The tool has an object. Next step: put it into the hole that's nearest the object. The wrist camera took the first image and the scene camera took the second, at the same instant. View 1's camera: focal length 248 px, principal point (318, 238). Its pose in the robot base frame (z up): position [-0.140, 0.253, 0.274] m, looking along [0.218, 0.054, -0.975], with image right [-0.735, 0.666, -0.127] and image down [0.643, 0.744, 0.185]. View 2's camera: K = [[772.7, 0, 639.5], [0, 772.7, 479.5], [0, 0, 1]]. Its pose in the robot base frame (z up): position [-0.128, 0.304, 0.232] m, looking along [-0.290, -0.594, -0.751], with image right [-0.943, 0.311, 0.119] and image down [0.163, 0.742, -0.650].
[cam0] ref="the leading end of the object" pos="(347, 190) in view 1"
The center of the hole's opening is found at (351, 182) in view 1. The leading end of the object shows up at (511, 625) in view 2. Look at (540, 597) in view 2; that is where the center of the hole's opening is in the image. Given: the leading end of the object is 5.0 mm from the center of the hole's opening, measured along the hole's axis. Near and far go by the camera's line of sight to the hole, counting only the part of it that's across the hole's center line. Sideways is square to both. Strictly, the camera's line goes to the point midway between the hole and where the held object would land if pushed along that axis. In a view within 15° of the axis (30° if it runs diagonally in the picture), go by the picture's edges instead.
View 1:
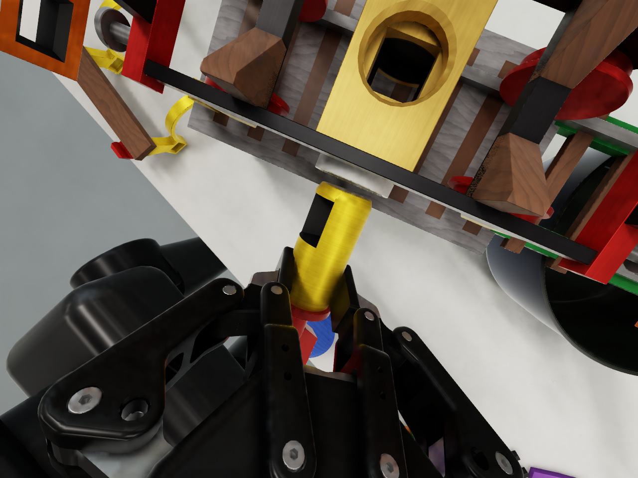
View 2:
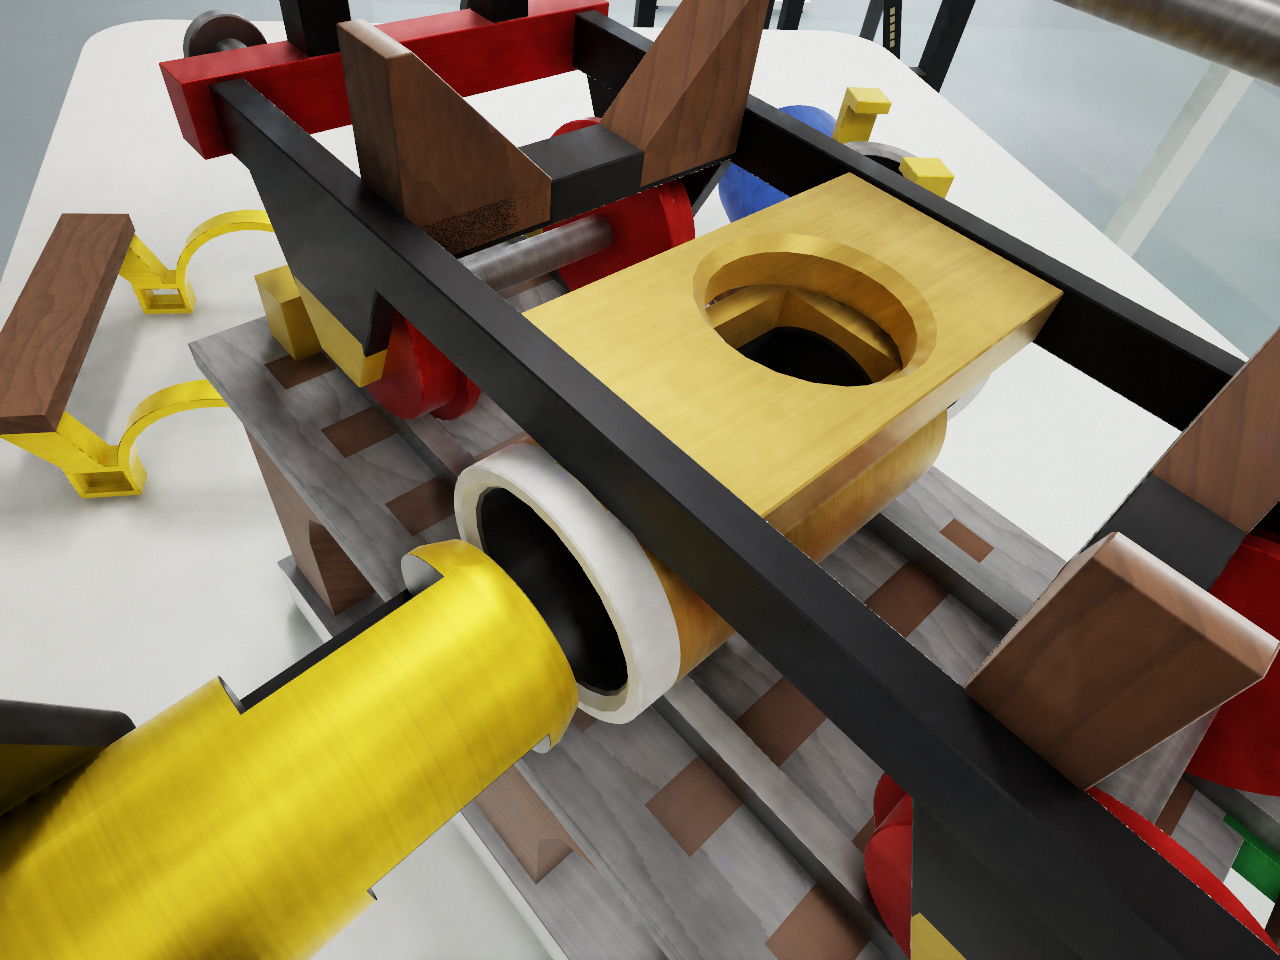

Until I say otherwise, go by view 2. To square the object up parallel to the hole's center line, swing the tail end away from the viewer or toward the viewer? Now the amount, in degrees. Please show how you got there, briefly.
Leading end at (511, 625)
50 mm back along its center line: (135, 908)
If it were straight, that would be at (123, 894)
The difference has a component of 2.4 px away from the viewer
At about 2.27 px/mm, that's 2.4 / 2.27 = 1.1 mm
Its tail end leans asin(1.1 / 50) = 1° that way, so its leading end points toward the viewer
Answer: 1° toward
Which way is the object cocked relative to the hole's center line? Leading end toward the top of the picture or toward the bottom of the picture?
Up
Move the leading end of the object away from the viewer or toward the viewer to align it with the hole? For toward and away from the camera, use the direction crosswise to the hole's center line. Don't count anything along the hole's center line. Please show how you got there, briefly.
View 2: leading end at (511, 625), hole at (540, 597)
View 1: leading end at (347, 190), hole at (351, 182)
Let g be the gap along the axis, d the offset away from view 2's camera, and s the offset downward in view 2
s ≈ 1.0 mm
In view 2 it looks 5.4 mm out along the axis: 0.94 g + 0.33 d = 5.4
In view 1 it looks 0.0 mm across the axis (right is positive): -0.41 d + 0.91 s = 0.0
Solving: g = 5.0 mm, d = 2.2 mm
Answer: Toward
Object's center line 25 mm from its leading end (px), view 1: (330, 232)
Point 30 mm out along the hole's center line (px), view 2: (339, 734)
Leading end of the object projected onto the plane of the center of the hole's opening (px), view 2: (539, 606)
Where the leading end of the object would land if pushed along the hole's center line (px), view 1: (351, 182)
